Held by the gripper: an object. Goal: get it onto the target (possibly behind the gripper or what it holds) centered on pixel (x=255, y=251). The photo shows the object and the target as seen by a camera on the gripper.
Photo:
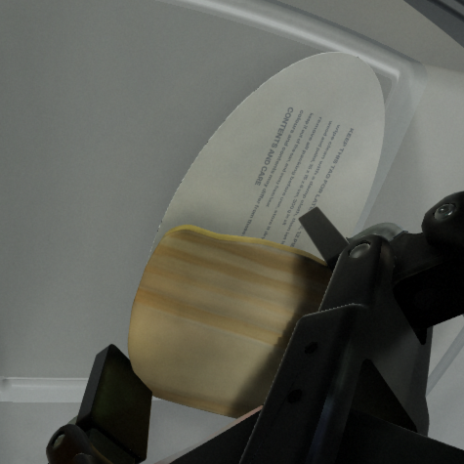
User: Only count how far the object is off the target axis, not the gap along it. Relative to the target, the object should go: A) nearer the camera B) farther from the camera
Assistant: A
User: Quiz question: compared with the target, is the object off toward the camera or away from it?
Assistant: Away from it
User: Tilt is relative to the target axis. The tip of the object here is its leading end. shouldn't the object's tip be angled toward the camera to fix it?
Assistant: yes
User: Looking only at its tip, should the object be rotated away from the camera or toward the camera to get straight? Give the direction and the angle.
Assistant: Toward the camera, 24.5°
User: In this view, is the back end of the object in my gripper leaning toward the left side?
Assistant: Yes
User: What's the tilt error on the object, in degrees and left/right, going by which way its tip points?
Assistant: 7.5° right
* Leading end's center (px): x=237, y=326
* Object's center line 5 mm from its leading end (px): x=237, y=333
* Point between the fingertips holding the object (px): x=217, y=295
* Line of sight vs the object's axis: 25.4°
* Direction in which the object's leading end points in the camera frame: [-0.10, -0.30, 0.95]
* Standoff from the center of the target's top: 19.5 mm
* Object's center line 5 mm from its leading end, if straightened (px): x=242, y=337
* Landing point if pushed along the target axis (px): x=221, y=289
